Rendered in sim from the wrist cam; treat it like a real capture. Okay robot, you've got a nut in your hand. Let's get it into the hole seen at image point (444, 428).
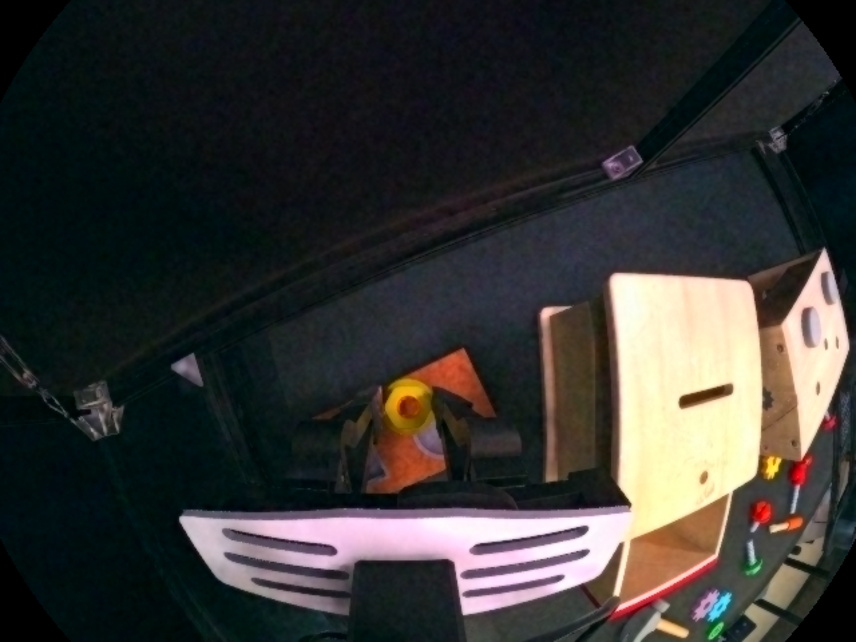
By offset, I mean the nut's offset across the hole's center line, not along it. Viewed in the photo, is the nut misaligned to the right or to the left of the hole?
Left
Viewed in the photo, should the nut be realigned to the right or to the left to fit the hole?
Right
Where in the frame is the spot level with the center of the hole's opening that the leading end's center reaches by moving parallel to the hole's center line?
[408, 403]
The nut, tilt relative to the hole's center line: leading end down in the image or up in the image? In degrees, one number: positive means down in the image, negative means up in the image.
6
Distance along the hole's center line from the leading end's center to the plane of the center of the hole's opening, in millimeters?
Hard to tell when looking along the axis: probably 5 to 30 mm. A look from the side would help.
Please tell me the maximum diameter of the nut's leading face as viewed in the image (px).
56 px
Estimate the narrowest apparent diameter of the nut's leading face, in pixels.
55 px
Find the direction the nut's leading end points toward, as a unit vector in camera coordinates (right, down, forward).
[-0.06, 0.25, 0.97]
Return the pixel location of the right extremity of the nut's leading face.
[436, 406]
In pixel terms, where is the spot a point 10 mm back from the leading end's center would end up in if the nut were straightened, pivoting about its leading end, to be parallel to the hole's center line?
[408, 408]
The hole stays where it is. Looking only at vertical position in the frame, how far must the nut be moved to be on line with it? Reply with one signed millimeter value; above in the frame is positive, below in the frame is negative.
-18 mm
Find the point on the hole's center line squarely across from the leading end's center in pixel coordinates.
[449, 435]
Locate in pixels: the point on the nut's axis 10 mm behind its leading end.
[408, 407]
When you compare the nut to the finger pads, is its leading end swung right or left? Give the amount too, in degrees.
0°
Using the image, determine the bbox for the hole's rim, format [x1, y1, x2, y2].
[417, 401, 471, 455]
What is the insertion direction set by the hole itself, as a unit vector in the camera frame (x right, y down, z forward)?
[-0.06, 0.15, 0.99]
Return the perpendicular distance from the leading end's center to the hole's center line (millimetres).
31 mm
